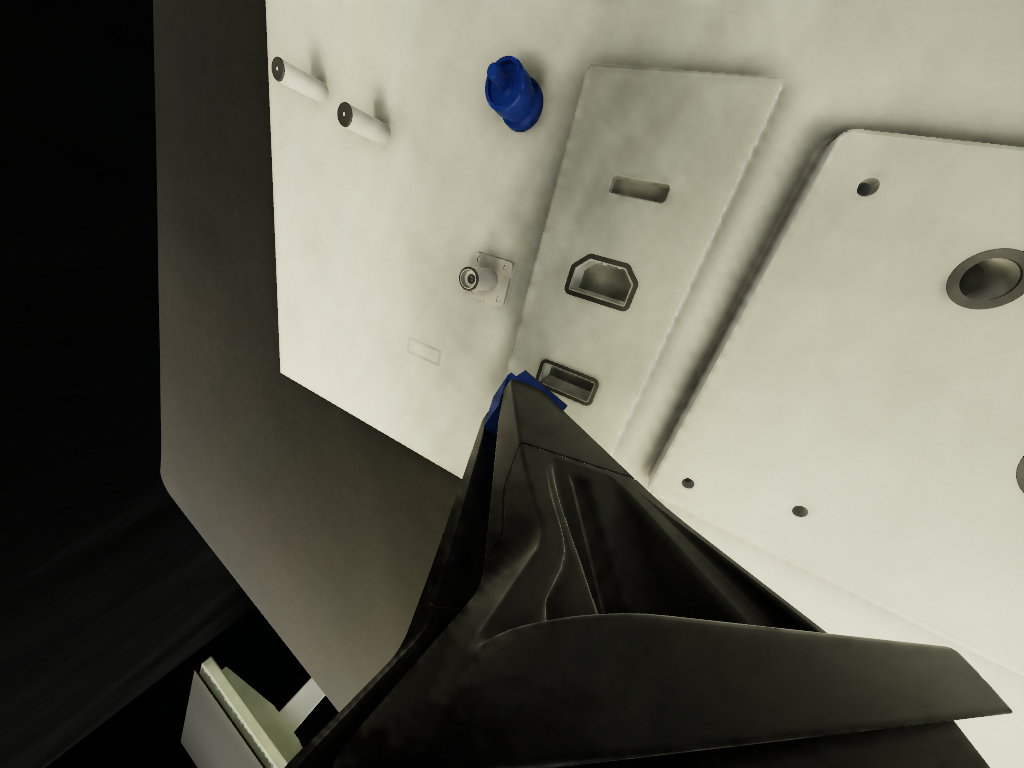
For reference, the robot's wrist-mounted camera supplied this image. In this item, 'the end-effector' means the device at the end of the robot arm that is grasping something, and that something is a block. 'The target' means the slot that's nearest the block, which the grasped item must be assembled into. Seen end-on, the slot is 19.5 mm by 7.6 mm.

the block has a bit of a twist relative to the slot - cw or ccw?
cw
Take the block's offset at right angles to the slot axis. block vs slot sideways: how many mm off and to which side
3.4 mm, left
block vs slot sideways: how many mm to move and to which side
3.4 mm, right
